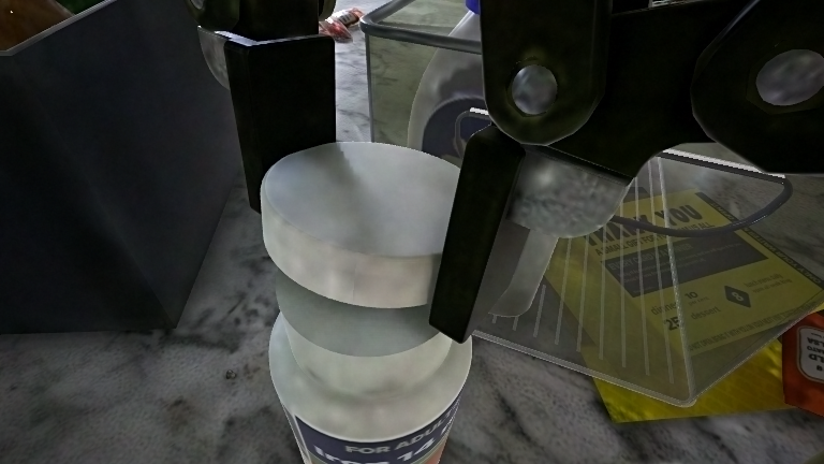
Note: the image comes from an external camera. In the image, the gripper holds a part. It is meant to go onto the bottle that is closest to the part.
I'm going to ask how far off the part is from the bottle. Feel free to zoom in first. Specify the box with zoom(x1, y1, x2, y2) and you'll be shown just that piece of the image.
zoom(140, 64, 540, 464)
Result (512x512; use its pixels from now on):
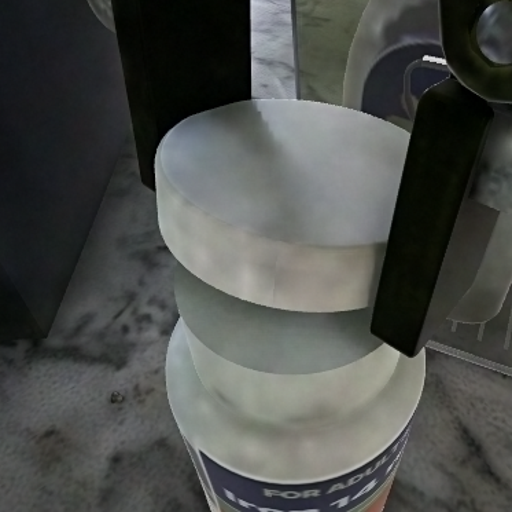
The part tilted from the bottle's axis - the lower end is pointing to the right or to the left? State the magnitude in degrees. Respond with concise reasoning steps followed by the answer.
Lower end at (304, 213)
10 mm back along its center line: (311, 161)
If it were straight, that would be at (305, 166)
The difference has a component of 6.9 px to the right
At about 6.37 px/mm, that's 6.9 / 6.37 = 1.1 mm
Its upper end leans asin(1.1 / 10) = 6° that way, so its lower end points to the left
Answer: left, 6 degrees
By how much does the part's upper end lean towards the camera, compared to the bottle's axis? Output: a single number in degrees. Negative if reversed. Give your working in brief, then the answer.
Lower end at (304, 213)
10 mm back along its center line: (311, 161)
If it were straight, that would be at (305, 166)
The difference has a component of 5.9 px further from the camera
At about 3.92 px/mm, that's 5.9 / 3.92 = 1.5 mm
Its upper end leans asin(1.5 / 10) = 9° that way, so its lower end points nearer to the camera
Answer: -9
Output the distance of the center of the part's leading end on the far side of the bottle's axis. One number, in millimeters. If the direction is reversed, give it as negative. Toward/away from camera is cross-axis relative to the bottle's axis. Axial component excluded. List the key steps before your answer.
Lower end at (304, 213), bottle at (297, 265)
Gap along the axis ≈ 7.1 mm
Pushed straight on, it lands at (304, 242)
Its miss has a component of 23.5 px further from the camera
Scale that way ≈ 4.25 px/mm
Offset = 23.5 / 4.25 = 5.5 mm
Answer: 5.5
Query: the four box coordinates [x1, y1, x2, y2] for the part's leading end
[158, 147, 439, 313]
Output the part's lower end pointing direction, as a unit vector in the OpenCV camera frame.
[-0.16, 0.82, 0.56]
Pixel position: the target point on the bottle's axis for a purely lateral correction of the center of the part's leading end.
(297, 236)
